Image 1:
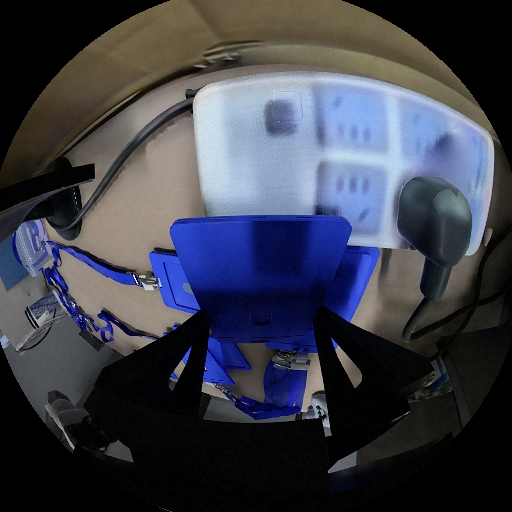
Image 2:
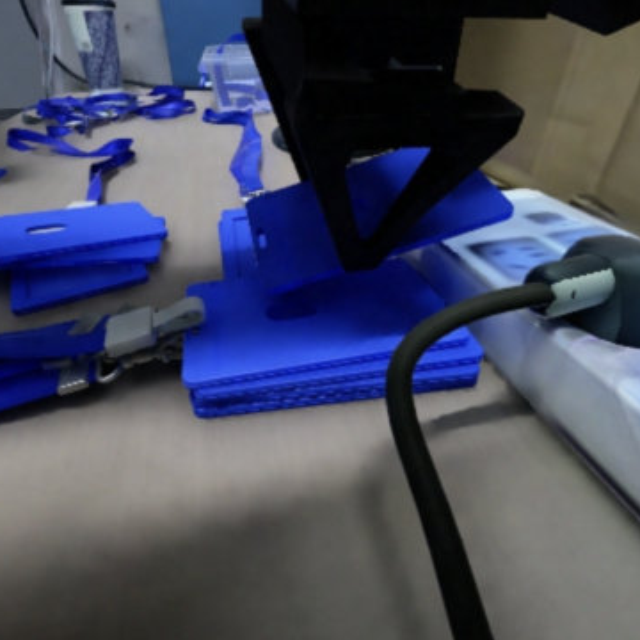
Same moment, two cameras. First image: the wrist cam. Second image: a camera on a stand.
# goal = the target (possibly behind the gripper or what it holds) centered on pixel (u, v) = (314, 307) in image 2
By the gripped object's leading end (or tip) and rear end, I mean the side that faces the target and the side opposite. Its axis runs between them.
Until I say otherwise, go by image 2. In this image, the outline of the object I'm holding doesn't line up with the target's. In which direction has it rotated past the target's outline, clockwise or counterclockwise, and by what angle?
Clockwise, 2°.

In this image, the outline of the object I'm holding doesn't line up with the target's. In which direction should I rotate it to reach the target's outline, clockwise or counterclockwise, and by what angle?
Counterclockwise, 2°.

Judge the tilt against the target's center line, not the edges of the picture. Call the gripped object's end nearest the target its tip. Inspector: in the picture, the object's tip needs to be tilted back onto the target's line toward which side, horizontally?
Left

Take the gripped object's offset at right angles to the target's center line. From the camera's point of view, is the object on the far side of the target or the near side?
The far side

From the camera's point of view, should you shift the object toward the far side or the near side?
The near side

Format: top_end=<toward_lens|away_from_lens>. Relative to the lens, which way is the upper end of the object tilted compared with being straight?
top_end=toward_lens

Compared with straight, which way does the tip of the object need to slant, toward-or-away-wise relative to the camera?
Toward the camera

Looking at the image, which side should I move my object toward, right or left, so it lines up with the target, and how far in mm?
Left, 22 mm

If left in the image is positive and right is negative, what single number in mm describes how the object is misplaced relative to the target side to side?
-22 mm
